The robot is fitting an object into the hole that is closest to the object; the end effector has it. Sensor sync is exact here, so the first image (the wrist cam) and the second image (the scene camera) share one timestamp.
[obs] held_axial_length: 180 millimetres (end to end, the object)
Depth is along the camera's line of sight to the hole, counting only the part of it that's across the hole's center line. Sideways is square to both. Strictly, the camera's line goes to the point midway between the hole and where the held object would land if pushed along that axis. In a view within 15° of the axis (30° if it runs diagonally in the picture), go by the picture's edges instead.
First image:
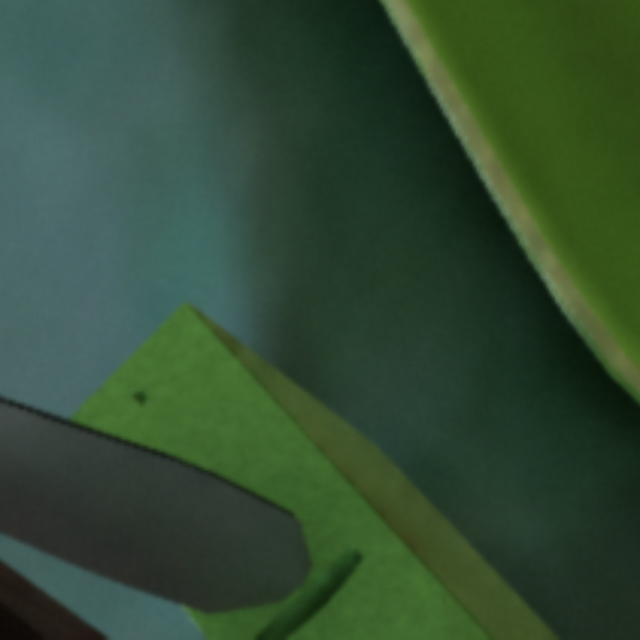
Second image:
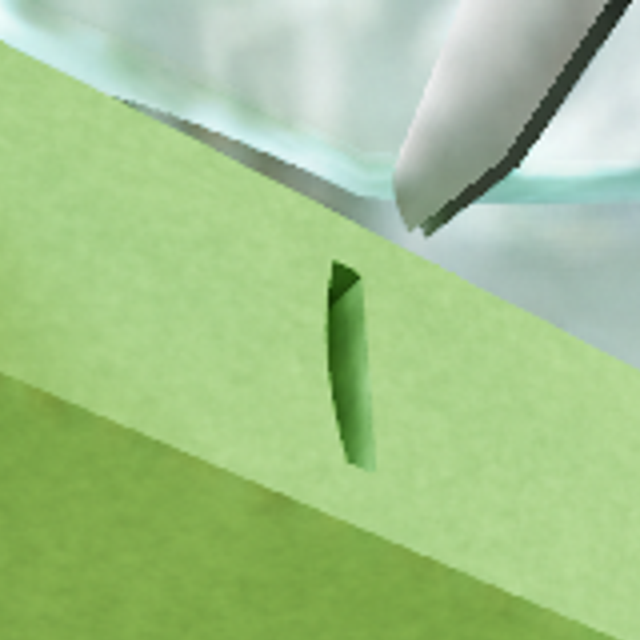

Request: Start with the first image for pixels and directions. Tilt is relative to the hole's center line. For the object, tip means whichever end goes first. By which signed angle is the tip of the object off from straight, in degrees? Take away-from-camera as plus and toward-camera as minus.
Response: +7.8°
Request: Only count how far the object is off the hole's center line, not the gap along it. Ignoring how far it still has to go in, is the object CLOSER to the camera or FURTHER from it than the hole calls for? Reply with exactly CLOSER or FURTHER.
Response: CLOSER
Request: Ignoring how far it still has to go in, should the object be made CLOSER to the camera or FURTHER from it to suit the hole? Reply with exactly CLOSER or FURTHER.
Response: FURTHER
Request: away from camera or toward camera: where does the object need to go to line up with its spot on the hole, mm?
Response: away from camera, 7 mm
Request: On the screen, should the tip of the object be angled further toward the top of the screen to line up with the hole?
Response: No
